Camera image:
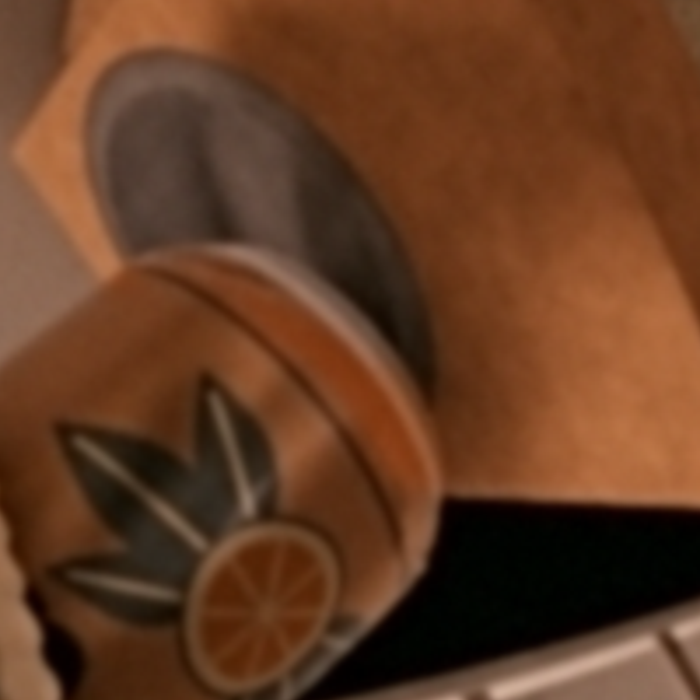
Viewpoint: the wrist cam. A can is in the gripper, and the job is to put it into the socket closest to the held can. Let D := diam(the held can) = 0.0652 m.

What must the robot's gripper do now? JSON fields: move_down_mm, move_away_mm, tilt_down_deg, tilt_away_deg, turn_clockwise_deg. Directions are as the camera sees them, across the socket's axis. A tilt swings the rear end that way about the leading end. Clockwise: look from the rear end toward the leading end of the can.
{"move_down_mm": -22.3, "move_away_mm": 5.5, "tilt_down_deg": -1, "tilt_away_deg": -4, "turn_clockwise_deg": 0}

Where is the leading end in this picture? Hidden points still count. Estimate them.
(316, 384)

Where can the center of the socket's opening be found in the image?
(238, 270)

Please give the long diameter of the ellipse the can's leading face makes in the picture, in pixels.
339 px

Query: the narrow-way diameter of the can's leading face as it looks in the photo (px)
144 px

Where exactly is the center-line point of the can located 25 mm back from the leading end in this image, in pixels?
(200, 484)

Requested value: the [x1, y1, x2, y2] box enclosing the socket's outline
[105, 86, 399, 433]

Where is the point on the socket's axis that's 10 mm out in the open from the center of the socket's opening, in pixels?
(195, 302)

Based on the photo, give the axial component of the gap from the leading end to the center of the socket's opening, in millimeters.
5.0 mm

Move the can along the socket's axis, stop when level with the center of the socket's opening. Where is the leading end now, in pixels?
(336, 367)
